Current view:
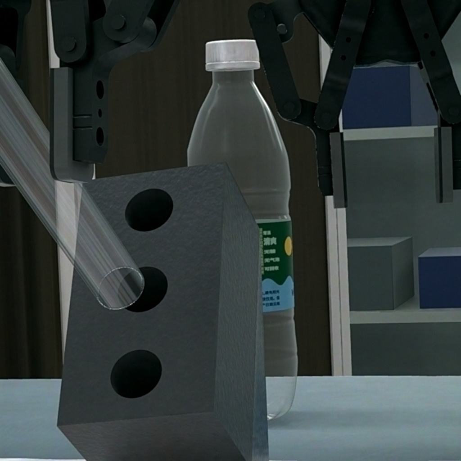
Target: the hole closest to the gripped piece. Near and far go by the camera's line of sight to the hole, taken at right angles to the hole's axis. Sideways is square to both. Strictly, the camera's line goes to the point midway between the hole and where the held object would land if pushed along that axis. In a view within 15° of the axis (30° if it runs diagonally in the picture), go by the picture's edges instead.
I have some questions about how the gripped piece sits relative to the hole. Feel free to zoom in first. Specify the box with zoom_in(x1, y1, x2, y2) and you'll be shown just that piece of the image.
zoom_in(50, 140, 280, 370)
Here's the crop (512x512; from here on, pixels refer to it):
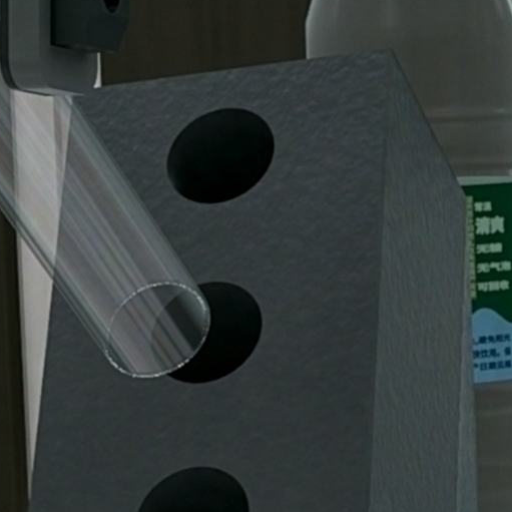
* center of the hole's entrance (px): (206, 332)
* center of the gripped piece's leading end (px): (157, 329)
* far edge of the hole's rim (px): (180, 292)
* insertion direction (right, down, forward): [0.28, 0.53, 0.80]
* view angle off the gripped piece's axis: 38 degrees
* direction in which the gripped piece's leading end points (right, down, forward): [0.29, 0.54, 0.79]
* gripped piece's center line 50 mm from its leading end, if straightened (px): (54, 175)
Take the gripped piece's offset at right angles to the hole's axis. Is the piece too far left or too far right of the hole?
left
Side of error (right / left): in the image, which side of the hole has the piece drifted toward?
Left
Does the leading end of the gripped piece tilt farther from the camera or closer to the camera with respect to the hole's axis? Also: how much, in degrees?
closer, 1 degree
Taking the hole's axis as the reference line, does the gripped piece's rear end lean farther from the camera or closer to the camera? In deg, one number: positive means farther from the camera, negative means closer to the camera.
1
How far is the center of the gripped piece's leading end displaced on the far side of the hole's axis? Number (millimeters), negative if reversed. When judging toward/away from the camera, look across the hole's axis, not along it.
-3.3
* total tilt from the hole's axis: 1 degree
